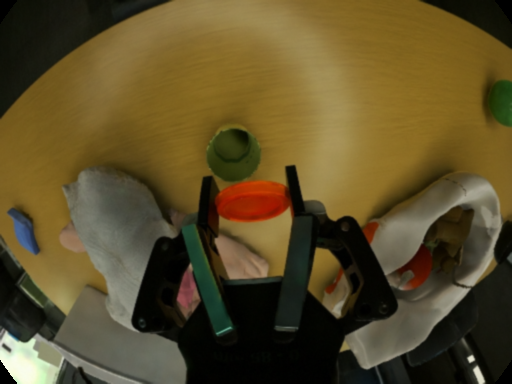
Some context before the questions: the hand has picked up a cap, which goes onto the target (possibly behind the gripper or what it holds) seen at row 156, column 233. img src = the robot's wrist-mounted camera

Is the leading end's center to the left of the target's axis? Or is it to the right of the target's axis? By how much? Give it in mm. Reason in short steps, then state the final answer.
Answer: Leading end at (253, 199), target at (233, 156)
Gap along the axis ≈ 35.4 mm
Pushed straight on, it lands at (251, 178)
Its miss has a component of 18.3 px to the right
Scale that way ≈ 1.23 px/mm
Offset = 18.3 / 1.23 = 14.9 mm
=> Right, 14.9 mm
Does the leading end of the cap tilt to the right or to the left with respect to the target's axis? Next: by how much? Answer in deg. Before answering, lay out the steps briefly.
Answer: Leading end at (253, 199)
10 mm back along its center line: (254, 213)
If it were straight, that would be at (253, 207)
The difference has a component of 1.1 px to the right
At about 1.54 px/mm, that's 1.1 / 1.54 = 0.7 mm
Its rear end leans asin(0.7 / 10) = 4° that way, so its leading end points to the left
=> Left, 4°
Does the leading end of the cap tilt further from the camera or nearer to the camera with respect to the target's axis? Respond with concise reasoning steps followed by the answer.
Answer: If it were straight, the cap would be seen about 30° from end-on
It's seen about 65° from end-on
Its rear end leans 65 - 30 = 35° further from the camera, so its leading end points nearer to the camera
=> Nearer
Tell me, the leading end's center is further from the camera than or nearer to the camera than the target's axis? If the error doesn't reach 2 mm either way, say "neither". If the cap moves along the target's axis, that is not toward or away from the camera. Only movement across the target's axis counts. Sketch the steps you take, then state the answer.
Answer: Leading end at (253, 199), target at (233, 156)
Gap along the axis ≈ 35.4 mm
Pushed straight on, it lands at (251, 178)
Its miss has a component of 22.2 px further from the camera
Scale that way ≈ 1.15 px/mm
Offset = 22.2 / 1.15 = 19.3 mm
=> Further
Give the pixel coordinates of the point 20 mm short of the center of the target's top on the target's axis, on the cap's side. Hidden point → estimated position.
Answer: (232, 165)
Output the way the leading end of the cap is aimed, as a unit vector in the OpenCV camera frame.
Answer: [-0.10, -0.88, 0.46]
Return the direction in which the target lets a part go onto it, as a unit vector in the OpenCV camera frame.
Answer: [-0.05, -0.46, 0.88]
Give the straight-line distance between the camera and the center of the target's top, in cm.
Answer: 16.8 cm
